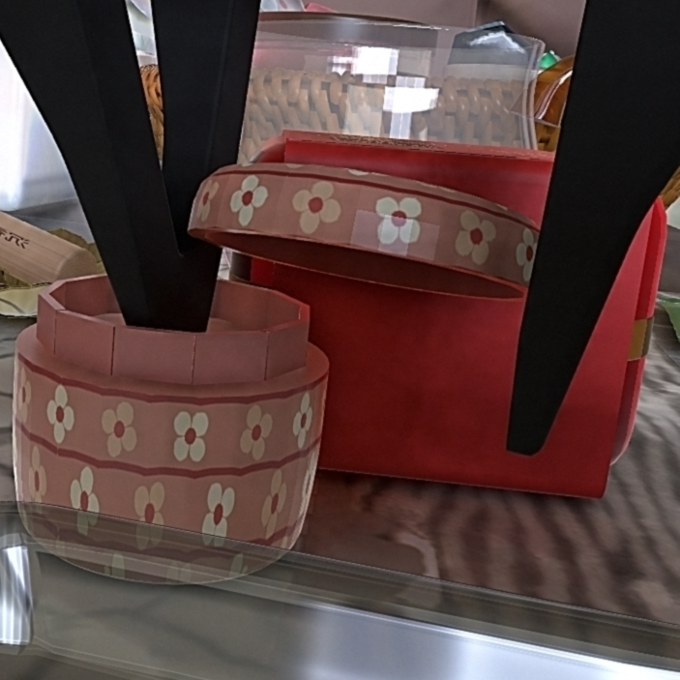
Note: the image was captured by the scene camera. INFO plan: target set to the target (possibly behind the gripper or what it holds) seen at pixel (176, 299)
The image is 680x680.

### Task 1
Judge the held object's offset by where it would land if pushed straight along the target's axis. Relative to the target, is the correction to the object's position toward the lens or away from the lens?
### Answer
Away from the lens
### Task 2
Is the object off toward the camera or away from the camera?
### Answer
toward the camera
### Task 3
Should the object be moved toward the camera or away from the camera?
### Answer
away from the camera
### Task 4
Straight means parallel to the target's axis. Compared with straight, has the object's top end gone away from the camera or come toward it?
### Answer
Away
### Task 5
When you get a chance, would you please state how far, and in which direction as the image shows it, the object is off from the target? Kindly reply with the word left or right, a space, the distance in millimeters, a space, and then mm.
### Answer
right 24 mm
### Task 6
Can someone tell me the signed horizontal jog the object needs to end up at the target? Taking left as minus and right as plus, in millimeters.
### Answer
-24 mm
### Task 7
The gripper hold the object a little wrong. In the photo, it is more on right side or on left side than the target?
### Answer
Right side
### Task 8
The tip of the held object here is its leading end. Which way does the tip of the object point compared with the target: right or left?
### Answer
Left
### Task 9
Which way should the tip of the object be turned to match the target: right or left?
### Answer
Right
